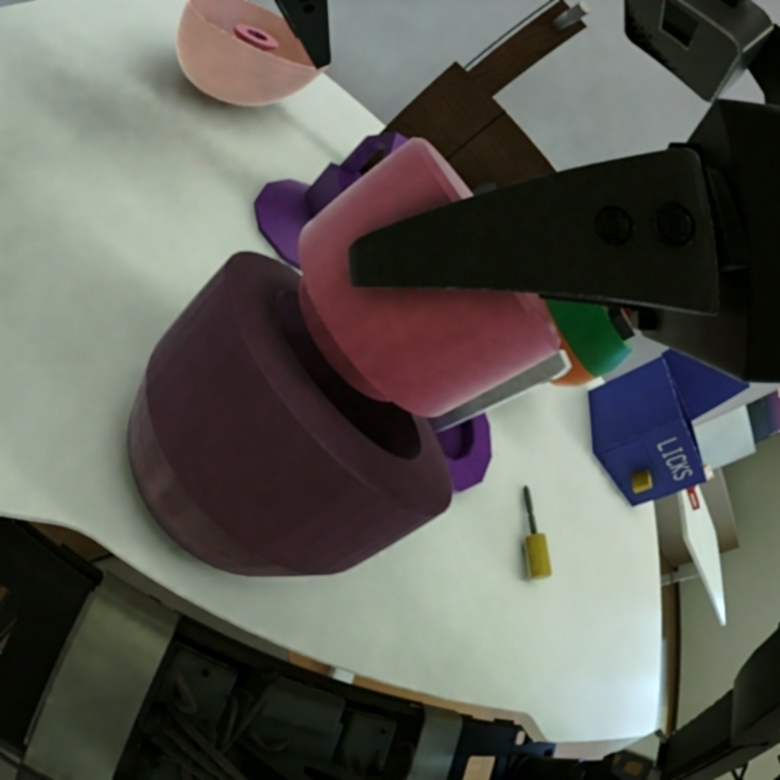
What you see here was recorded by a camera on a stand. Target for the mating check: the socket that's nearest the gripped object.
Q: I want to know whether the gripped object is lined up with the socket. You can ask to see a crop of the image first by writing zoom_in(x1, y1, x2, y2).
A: zoom_in(160, 120, 570, 530)
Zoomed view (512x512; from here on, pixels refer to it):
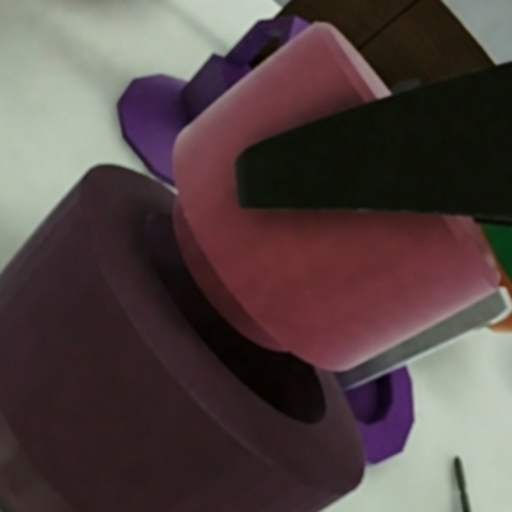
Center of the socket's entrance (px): (242, 312)
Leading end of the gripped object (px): (246, 263)
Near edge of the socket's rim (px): (208, 348)
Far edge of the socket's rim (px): (262, 291)
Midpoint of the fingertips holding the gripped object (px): (324, 191)
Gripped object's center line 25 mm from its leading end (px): (318, 213)
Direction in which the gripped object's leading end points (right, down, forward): [-0.77, 0.45, 0.46]
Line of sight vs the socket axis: 74°
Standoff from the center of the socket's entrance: 11.3 mm
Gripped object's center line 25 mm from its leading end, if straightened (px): (316, 204)
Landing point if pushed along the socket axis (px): (215, 289)
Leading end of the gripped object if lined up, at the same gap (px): (271, 288)
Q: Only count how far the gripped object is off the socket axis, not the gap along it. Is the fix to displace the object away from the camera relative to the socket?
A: Yes
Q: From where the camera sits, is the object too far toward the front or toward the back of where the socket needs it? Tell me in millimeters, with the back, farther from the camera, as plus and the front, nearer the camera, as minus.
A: -5.5 mm
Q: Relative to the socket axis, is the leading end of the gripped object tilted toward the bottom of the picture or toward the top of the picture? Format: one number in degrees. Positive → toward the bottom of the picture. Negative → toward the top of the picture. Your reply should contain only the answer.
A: -5
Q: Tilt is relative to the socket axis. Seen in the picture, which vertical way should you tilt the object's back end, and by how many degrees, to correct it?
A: Up, 5°
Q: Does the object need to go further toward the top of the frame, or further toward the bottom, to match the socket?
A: Further toward the bottom
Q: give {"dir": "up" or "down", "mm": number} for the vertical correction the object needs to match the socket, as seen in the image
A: {"dir": "down", "mm": 9.8}
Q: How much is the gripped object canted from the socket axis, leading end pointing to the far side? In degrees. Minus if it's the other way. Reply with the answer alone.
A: 15
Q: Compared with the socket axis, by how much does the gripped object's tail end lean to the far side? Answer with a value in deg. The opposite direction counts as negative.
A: -15
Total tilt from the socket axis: 15°
